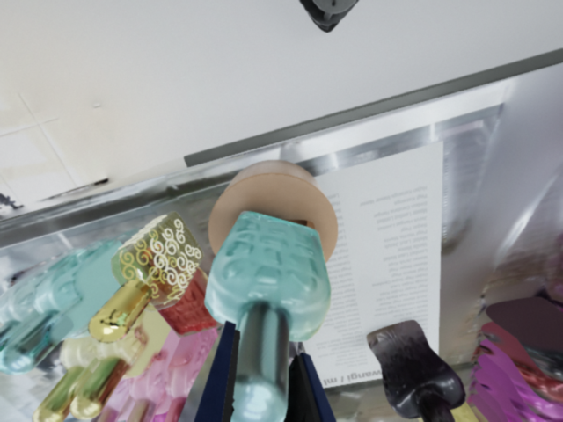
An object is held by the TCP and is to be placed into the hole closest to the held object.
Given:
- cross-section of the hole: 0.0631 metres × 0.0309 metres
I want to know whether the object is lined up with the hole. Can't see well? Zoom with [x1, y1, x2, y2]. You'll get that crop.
[110, 120, 410, 420]
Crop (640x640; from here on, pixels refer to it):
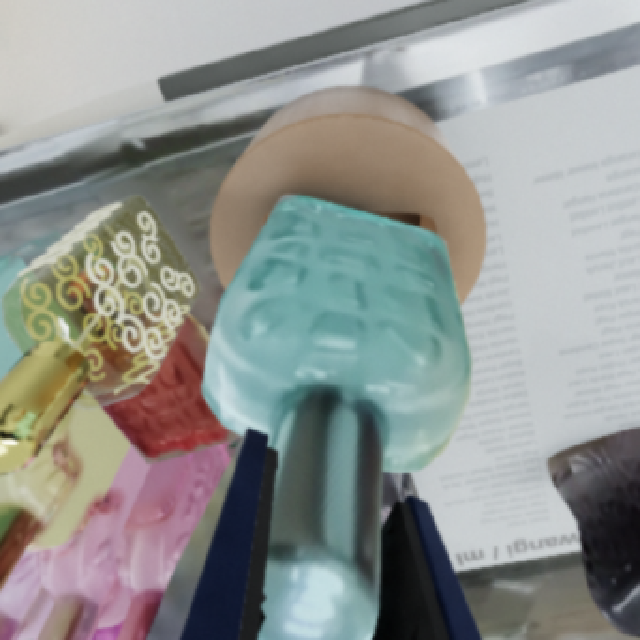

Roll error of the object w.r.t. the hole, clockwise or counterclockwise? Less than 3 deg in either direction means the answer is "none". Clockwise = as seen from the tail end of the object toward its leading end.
Clockwise

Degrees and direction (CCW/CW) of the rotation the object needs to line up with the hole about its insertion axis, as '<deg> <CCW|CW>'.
13.5 CCW

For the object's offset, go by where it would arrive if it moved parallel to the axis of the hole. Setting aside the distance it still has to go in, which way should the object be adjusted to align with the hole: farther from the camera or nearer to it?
Farther

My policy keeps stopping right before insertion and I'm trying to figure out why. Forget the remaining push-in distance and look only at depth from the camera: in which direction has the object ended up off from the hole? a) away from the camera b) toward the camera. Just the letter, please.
b

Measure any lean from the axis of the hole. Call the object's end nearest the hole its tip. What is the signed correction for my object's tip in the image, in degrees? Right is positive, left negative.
-3.9°

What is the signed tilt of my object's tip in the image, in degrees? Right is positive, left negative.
3.9°

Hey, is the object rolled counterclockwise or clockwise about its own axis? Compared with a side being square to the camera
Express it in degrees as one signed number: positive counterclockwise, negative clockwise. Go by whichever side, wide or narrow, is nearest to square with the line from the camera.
-7.7

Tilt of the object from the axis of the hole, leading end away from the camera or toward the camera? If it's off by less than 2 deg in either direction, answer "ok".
ok
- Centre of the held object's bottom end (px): x=356, y=245
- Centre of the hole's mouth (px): x=349, y=249
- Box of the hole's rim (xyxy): [260, 208, 439, 287]
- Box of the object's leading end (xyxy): [266, 187, 450, 298]
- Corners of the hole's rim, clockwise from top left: x=260, y=208, x=439, y=214, x=430, y=287, x=264, y=283
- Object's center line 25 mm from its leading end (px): x=350, y=284
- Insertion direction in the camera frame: [-0.02, -0.39, 0.92]
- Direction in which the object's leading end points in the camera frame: [0.05, -0.37, 0.93]
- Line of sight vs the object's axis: 28.5 deg
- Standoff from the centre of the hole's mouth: 6 mm
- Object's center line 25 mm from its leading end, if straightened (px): x=355, y=285
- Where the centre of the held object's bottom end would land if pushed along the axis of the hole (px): x=356, y=237
